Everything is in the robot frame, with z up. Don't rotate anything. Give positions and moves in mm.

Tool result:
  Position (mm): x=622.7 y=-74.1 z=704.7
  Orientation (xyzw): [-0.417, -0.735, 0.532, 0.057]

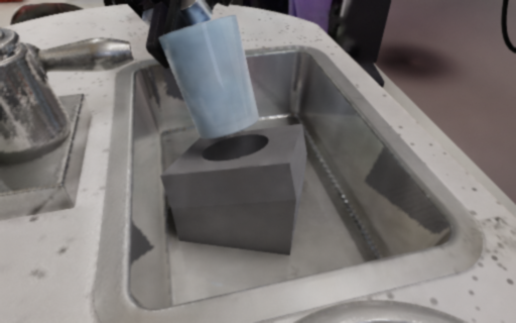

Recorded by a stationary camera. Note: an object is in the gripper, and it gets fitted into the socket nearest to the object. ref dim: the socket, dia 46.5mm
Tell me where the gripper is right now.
x=622.7 y=-74.1 z=704.7
